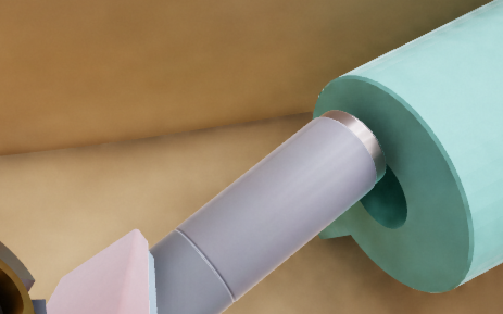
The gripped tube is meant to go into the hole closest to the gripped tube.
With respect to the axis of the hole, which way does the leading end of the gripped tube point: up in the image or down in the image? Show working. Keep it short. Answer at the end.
Leading end at (352,146)
50 mm back along its center line: (192,275)
If it were straight, that would be at (168,239)
The difference has a component of 42.9 px down in the image
At about 4.29 px/mm, that's 42.9 / 4.29 = 10.0 mm
Its back end leans asin(10.0 / 50) = 12° that way, so its leading end points up in the image
=> Up
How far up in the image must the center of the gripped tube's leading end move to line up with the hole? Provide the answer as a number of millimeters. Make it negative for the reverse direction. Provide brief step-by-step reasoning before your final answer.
Leading end at (352,146), hole at (376,190)
Gap along the axis ≈ 4.8 mm
Pushed straight in, it lands at (369,137)
Its miss has a component of 50.2 px up in the image
Scale that way ≈ 3.97 px/mm
Offset = 50.2 / 3.97 = 12.6 mm
=> -12.6
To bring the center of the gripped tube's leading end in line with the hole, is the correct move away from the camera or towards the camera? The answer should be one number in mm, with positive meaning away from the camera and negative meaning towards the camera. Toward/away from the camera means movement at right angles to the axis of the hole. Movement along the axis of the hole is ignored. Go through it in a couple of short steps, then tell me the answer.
Leading end at (352,146), hole at (376,190)
Gap along the axis ≈ 4.8 mm
Pushed straight in, it lands at (369,137)
Its miss has a component of 17.8 px towards the camera
Scale that way ≈ 2.05 px/mm
Offset = 17.8 / 2.05 = 8.7 mm
=> 8.7
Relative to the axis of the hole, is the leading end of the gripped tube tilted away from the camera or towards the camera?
Away
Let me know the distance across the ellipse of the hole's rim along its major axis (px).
87
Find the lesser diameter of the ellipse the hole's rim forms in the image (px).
43
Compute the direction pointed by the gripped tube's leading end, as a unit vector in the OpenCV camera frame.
[0.78, -0.62, 0.10]
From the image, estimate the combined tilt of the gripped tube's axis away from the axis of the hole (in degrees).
12
